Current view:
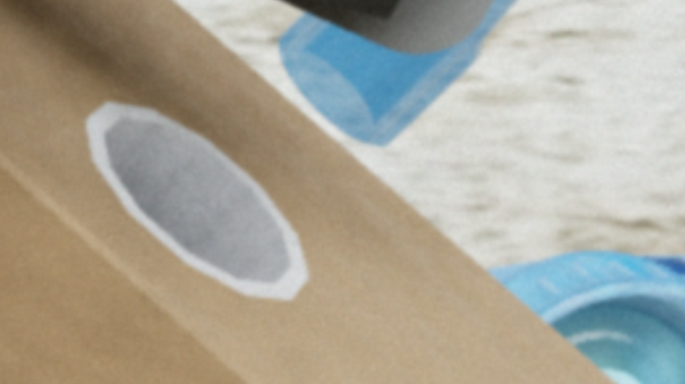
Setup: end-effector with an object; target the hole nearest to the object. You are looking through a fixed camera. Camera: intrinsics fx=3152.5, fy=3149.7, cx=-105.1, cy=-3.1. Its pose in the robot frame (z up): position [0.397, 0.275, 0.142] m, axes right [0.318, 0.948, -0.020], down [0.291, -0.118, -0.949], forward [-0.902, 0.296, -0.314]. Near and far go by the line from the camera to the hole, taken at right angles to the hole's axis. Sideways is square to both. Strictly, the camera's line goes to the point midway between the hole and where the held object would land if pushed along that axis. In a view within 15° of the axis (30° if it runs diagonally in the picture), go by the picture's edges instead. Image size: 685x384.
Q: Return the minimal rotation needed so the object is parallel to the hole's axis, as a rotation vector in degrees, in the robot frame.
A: [3, -3, 0]
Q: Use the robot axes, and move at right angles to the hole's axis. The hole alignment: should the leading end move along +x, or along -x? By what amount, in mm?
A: 2.1 mm -x
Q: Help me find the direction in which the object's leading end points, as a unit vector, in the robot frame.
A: [-0.37, -0.54, -0.76]
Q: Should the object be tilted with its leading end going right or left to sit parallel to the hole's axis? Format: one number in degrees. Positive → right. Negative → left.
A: 4
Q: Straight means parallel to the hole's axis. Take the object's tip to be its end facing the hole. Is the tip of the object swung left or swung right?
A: It's swung left.
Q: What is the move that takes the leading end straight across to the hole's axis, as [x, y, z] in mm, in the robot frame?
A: [-2.1, -0.8, 1.3]
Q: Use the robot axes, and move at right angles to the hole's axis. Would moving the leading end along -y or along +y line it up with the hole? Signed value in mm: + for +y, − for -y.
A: -0.8
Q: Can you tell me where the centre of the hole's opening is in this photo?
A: [197, 199]
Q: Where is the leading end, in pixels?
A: [333, 91]
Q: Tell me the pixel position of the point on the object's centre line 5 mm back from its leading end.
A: [379, 45]
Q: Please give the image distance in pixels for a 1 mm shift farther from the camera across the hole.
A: 5.3
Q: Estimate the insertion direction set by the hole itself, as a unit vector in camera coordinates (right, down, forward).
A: [-0.56, 0.72, 0.41]
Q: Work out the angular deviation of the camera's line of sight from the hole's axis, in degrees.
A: 67
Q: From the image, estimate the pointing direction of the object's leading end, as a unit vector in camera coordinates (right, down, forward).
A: [-0.61, 0.67, 0.41]
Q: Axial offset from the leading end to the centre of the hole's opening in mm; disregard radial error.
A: 13.9 mm
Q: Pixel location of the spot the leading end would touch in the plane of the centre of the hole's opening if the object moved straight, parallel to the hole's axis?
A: [218, 224]
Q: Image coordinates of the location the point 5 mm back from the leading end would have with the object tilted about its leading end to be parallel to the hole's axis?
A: [375, 42]
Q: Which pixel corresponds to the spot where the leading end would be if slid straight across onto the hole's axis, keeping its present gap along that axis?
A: [311, 66]
